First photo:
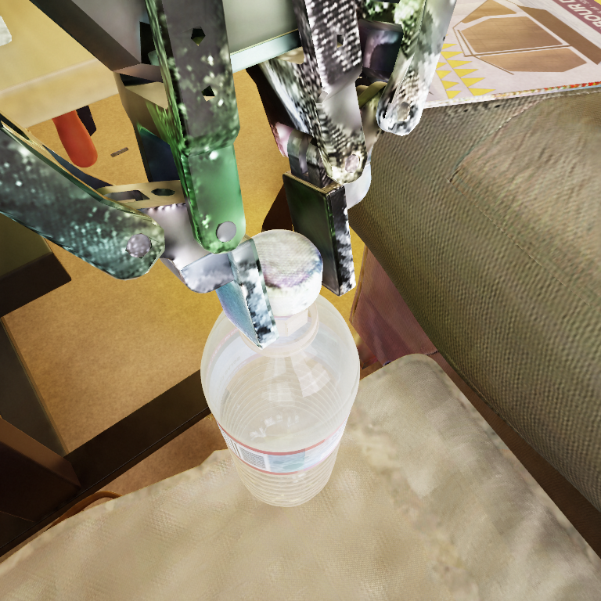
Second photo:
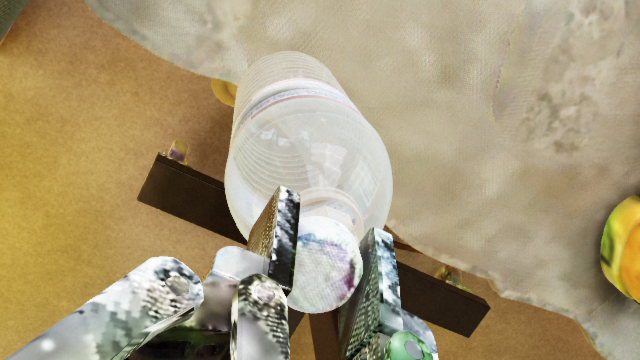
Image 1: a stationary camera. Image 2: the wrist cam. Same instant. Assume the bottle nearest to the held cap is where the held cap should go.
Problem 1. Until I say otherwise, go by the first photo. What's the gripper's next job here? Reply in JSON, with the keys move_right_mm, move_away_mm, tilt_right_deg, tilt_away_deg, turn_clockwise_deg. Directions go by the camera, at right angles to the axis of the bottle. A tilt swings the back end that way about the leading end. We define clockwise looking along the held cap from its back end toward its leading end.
{"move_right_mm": -0.9, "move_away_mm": -4.2, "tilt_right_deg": -1, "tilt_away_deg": 1, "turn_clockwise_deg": 0}
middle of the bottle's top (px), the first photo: (277, 296)
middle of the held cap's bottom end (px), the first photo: (279, 280)
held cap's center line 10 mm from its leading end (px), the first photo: (279, 261)
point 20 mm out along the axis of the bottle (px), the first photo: (275, 256)
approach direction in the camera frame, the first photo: [-0.01, 0.56, 0.83]
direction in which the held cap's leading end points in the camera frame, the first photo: [-0.04, 0.55, 0.83]
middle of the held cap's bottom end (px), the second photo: (313, 257)
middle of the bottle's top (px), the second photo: (326, 248)
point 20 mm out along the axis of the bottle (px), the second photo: (335, 284)
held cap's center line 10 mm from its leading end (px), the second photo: (317, 274)
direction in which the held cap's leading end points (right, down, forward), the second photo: [-0.11, -0.34, 0.93]
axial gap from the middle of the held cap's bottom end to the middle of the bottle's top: 2.8 mm
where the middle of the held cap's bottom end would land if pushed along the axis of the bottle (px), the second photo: (312, 252)
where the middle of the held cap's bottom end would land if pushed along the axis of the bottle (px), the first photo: (279, 285)
